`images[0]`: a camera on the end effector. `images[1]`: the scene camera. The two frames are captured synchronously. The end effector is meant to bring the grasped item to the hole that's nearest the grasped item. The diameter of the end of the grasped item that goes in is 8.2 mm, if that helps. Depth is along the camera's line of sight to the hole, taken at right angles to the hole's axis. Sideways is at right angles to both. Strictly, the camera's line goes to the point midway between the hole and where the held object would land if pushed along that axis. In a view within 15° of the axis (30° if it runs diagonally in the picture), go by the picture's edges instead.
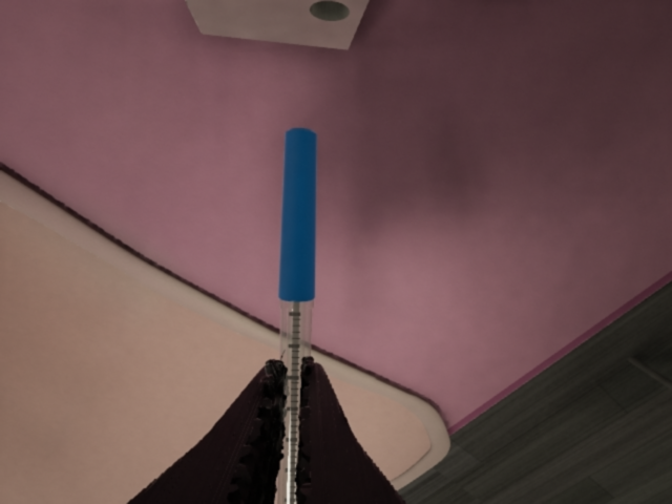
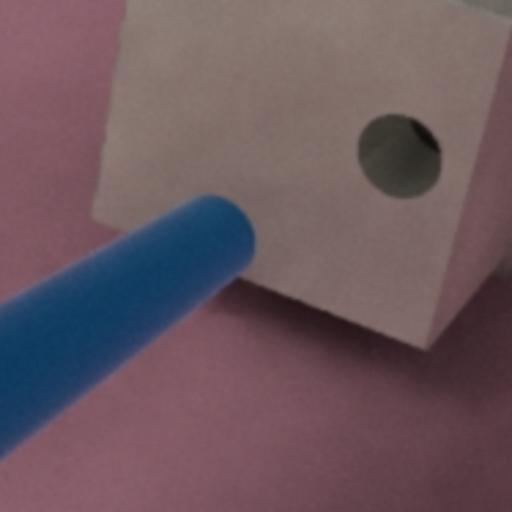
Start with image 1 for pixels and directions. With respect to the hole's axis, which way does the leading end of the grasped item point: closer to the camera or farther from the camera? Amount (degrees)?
Farther, 3°

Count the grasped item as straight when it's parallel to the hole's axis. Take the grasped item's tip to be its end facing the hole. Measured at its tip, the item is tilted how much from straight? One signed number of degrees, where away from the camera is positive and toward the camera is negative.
+3°

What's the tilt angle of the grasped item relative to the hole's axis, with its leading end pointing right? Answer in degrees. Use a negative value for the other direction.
-1

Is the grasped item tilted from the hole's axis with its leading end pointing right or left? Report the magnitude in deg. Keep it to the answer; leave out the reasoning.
Left, 1°
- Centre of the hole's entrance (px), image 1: [329, 11]
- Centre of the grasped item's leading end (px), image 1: [301, 130]
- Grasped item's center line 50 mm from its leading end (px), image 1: [295, 333]
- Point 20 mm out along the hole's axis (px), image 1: [325, 100]
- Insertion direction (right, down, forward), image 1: [0.05, -0.99, -0.13]
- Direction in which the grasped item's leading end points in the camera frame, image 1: [0.03, -1.00, -0.07]
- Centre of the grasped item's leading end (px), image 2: [218, 234]
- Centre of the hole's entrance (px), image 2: [399, 156]
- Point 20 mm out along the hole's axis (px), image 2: [315, 226]
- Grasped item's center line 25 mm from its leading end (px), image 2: [45, 348]
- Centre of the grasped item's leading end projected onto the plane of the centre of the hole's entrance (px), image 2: [350, 137]
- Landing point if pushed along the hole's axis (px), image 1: [305, 8]

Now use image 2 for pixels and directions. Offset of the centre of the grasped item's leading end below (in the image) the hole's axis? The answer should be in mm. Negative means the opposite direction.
-4.7

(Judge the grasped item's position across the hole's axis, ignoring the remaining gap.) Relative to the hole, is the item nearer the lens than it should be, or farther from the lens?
Farther

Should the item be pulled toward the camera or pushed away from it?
pulled
